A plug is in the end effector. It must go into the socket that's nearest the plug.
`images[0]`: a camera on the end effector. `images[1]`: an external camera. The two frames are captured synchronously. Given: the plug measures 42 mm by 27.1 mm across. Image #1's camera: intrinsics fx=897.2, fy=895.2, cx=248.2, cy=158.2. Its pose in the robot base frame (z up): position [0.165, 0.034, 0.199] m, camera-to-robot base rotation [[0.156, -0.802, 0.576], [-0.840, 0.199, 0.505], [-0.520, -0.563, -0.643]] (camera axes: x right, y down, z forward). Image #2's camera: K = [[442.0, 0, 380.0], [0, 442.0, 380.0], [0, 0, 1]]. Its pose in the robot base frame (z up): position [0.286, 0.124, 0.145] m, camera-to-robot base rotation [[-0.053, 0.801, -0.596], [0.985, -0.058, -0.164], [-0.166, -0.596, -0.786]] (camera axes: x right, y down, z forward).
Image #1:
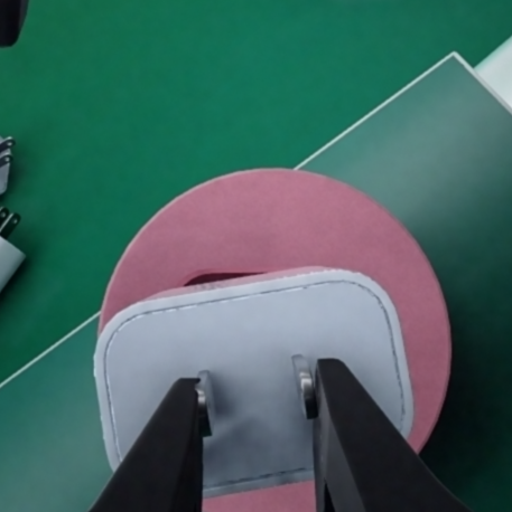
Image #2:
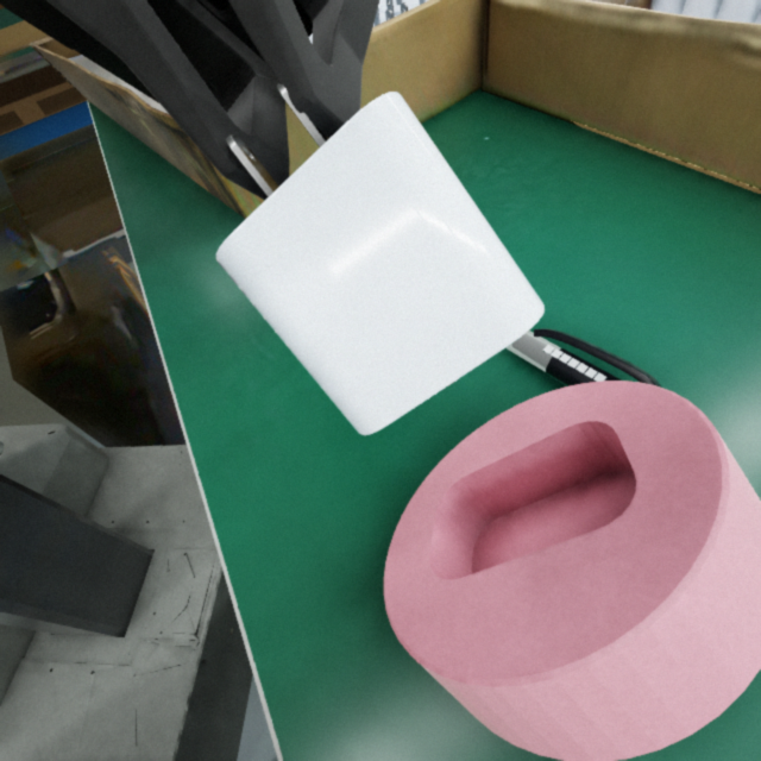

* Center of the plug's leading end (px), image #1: (250, 351)
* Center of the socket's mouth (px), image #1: (274, 341)
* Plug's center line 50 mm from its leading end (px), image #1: (254, 394)
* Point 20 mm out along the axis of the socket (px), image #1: (277, 343)
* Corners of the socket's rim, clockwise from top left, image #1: (166, 269), (379, 265), (385, 417), (166, 420)
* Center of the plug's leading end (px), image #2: (447, 366)
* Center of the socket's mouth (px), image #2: (518, 496)
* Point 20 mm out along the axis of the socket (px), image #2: (466, 432)
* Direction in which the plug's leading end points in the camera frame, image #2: [0.61, 0.77, 0.17]
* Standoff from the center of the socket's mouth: 34 mm
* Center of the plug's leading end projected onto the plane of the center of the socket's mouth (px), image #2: (540, 483)
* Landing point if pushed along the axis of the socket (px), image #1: (249, 348)

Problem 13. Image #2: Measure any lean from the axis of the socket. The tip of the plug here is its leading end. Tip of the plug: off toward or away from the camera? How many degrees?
Toward, 4°

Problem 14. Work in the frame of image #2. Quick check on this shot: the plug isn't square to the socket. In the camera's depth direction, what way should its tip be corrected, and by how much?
Away from the camera, 4°

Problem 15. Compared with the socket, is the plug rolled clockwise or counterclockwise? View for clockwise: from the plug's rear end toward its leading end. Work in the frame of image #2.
Counterclockwise

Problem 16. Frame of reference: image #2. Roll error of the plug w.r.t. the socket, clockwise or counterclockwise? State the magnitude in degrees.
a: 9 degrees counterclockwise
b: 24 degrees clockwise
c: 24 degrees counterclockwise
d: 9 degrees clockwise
a

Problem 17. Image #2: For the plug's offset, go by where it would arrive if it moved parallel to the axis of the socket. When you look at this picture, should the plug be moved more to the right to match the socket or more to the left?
left

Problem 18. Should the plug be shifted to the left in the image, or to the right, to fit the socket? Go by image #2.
It should be shifted to the left.

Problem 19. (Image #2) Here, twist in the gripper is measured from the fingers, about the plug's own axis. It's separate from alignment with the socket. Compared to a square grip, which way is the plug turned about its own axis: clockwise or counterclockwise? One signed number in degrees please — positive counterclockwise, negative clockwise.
9

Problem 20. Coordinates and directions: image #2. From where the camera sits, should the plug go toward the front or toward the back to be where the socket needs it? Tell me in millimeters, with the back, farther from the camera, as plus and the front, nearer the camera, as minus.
+1 mm

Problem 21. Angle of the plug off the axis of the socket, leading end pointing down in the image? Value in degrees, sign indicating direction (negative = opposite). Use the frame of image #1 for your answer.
-5

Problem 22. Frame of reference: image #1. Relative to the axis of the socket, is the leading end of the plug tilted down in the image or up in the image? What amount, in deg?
Up, 5 degrees
